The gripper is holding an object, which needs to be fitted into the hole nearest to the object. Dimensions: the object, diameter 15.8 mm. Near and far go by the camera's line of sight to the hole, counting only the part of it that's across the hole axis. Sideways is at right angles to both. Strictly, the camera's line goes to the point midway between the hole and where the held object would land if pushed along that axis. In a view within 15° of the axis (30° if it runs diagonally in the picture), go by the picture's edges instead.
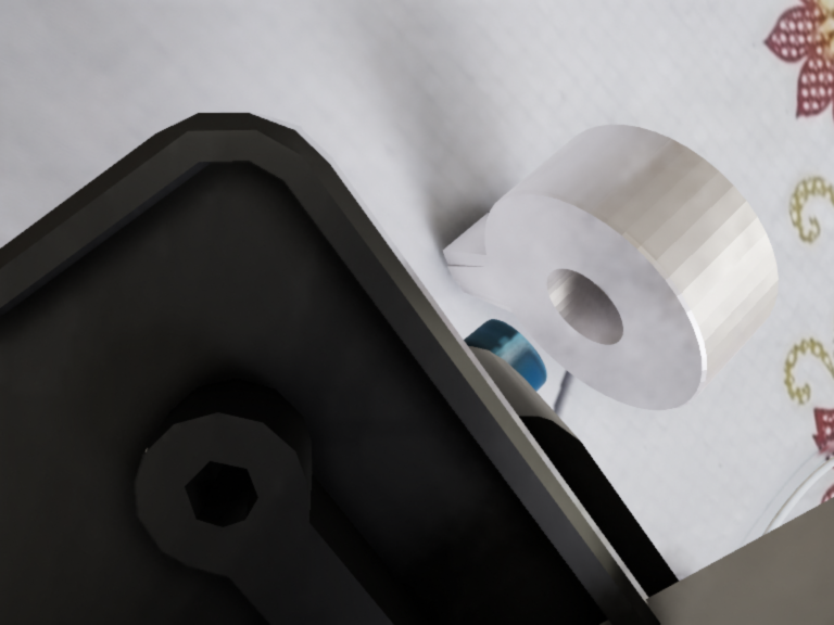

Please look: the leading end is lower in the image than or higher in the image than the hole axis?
Higher
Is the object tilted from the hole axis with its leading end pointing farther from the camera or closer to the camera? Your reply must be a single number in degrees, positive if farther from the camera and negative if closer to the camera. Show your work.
If it were straight, the object would be seen about 66° from end-on
It's seen about 68° from end-on
Its rear end leans 68 - 66 = 2° farther from the camera, so its leading end points closer to the camera
Answer: -2
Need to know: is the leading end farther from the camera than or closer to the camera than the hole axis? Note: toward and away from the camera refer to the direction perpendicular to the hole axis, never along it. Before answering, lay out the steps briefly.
Leading end at x=515, y=351, hole at x=583, y=307
Gap along the axis ≈ 15.2 mm
Pushed straight in, it lands at x=572, y=299
Its miss has a component of 2.5 px farther from the camera
Scale that way ≈ 2.78 px/mm
Offset = 2.5 / 2.78 = 0.9 mm
Answer: Farther
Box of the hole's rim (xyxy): [546, 268, 623, 344]
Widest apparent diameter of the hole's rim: 97 px
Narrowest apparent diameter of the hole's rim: 48 px
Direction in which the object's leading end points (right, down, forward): [0.72, -0.61, 0.33]
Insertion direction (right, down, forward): [0.71, -0.61, 0.36]
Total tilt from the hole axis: 2°
